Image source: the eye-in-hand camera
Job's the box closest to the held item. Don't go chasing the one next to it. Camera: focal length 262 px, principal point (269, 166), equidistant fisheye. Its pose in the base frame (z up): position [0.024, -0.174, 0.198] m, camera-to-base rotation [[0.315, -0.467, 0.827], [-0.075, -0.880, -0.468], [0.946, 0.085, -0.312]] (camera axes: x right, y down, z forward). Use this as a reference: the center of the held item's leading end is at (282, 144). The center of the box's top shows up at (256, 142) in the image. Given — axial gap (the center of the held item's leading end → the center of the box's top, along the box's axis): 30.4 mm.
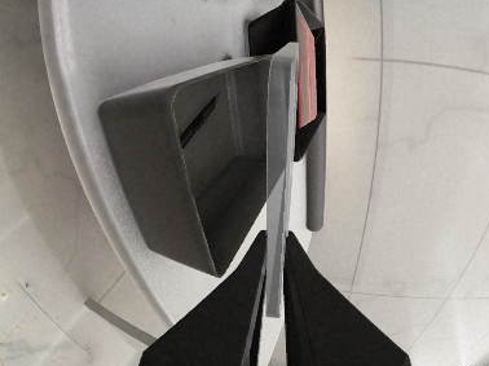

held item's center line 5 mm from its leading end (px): (289, 145)
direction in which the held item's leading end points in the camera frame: [-0.99, -0.06, 0.09]
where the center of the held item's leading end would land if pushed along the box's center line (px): (244, 142)
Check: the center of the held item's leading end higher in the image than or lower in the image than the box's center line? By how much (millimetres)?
1 mm lower
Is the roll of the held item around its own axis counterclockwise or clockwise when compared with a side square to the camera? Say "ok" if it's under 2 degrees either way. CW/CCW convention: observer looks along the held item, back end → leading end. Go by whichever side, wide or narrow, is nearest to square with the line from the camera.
counterclockwise
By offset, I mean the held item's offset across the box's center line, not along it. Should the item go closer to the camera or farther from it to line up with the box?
Farther
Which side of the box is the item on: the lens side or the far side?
the lens side
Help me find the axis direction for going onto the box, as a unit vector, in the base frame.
[0.00, 0.00, -1.00]
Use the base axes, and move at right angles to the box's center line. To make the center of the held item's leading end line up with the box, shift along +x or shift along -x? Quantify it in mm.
24 mm +x
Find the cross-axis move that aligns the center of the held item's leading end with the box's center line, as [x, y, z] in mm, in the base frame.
[24.0, -9.9, 0.0]
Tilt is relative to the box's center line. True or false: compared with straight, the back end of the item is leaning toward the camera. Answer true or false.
false
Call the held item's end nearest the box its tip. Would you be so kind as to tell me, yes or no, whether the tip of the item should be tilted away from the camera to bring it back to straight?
Yes
